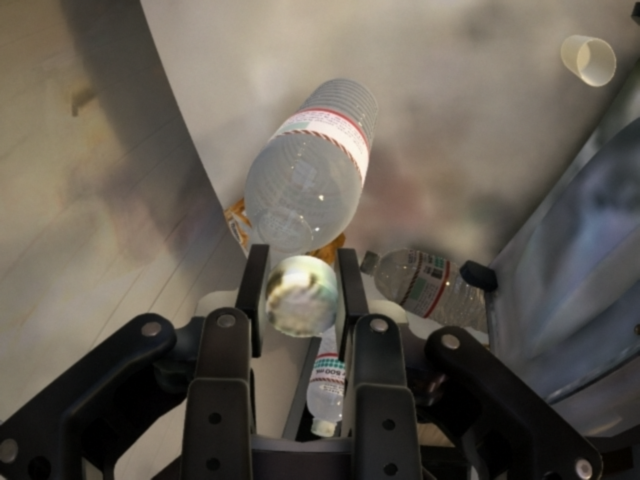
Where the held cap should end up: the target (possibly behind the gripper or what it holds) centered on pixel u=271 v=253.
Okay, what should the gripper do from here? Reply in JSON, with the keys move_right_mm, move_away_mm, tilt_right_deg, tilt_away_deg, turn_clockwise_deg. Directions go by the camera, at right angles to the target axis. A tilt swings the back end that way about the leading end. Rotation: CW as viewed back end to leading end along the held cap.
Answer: {"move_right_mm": -16.9, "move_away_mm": 11.9, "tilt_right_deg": -7, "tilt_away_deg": 23, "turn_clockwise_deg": 0}
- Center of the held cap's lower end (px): (302, 287)
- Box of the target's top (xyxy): [246, 232, 298, 271]
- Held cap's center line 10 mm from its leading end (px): (301, 303)
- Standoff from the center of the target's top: 19.9 mm
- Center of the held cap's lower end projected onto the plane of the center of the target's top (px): (315, 251)
